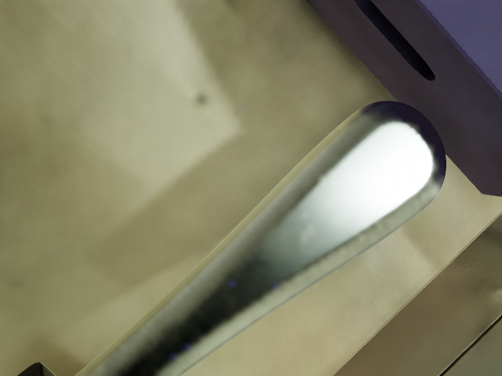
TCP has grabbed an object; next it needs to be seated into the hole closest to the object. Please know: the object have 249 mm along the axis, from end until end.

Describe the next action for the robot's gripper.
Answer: Swing the object's back end 5 degrees down in the image and 11 degrees away from the camera, pivoting on its leading end. Move the object 20 mm up in the image and 6 mm toward the camera. Then push it straight in.
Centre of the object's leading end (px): (431, 126)
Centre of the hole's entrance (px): (392, 34)
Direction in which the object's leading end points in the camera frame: [0.77, -0.60, 0.20]
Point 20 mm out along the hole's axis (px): (322, 101)
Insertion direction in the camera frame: [0.72, -0.70, 0.02]
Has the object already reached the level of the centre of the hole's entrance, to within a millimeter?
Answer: No
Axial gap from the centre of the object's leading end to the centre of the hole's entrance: 6 mm
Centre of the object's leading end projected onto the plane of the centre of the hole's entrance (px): (450, 107)
